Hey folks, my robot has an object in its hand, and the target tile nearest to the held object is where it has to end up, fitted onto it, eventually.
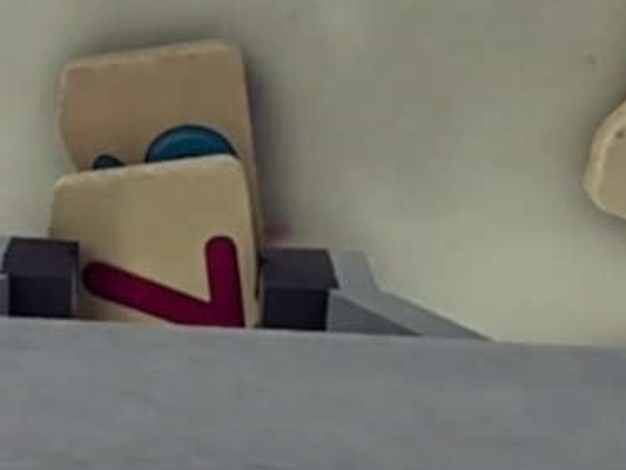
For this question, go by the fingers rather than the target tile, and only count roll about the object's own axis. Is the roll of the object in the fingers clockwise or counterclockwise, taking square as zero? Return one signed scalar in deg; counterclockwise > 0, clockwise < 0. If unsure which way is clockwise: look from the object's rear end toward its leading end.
+10

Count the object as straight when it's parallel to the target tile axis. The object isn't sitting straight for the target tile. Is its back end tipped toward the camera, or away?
Toward

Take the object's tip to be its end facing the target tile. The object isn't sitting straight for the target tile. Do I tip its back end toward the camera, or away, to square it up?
Away

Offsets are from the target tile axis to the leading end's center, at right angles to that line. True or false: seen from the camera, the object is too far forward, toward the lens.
False

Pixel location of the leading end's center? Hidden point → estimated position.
[156, 288]

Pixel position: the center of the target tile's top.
[159, 173]

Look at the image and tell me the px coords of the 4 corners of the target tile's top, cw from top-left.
[46, 69], [241, 43], [269, 274], [84, 295]

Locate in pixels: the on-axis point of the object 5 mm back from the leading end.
[156, 298]

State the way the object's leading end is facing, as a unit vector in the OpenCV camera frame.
[0.08, -0.20, 0.98]

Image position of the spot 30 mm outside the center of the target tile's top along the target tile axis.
[155, 249]

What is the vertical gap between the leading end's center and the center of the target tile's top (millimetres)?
15

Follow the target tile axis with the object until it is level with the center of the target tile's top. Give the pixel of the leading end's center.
[158, 248]

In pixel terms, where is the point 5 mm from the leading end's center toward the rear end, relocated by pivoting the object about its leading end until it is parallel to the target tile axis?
[155, 302]

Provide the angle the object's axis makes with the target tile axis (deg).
6
